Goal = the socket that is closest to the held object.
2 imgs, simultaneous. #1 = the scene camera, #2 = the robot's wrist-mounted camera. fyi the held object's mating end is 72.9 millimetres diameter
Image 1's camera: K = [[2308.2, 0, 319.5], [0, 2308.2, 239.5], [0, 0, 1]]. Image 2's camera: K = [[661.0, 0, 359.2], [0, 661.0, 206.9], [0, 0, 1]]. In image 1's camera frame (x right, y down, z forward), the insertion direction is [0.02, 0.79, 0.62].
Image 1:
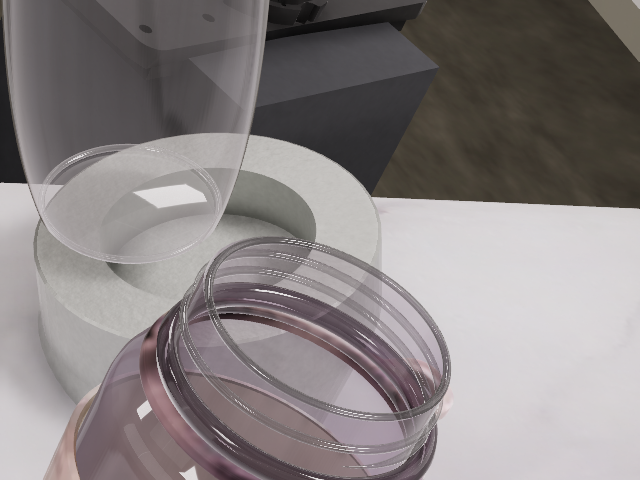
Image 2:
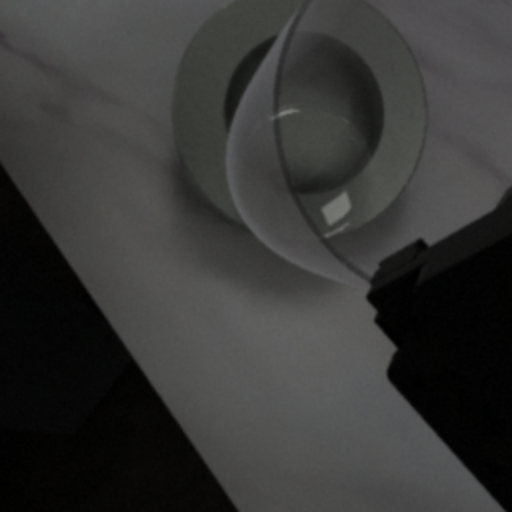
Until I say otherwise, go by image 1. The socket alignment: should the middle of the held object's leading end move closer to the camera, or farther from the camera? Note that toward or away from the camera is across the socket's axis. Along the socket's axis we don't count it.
closer

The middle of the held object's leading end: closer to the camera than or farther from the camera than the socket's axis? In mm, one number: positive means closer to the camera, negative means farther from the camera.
-7.6

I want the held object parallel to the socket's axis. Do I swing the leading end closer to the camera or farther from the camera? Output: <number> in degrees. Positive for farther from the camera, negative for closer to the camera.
-2.7

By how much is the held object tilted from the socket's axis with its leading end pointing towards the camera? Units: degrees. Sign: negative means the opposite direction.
-2.7

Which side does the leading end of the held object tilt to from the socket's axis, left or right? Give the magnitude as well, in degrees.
left, 5.1°

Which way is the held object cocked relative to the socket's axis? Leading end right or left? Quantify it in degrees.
left, 5.1°

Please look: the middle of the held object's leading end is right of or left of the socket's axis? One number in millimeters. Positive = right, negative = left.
-25.5

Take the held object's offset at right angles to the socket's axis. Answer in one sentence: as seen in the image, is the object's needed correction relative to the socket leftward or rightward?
Its needed correction is rightward.
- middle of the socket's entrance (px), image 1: (207, 232)
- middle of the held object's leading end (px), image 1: (130, 205)
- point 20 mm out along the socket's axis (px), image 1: (204, 185)
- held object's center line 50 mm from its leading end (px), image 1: (133, 88)
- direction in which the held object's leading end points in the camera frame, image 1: [-0.07, 0.76, 0.64]
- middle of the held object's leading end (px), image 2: (306, 172)
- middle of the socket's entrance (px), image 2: (306, 113)
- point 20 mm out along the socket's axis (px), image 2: (316, 110)
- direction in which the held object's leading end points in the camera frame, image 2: [-0.30, 0.03, 0.95]
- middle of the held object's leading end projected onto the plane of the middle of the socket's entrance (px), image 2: (302, 172)
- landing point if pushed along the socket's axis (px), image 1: (131, 224)
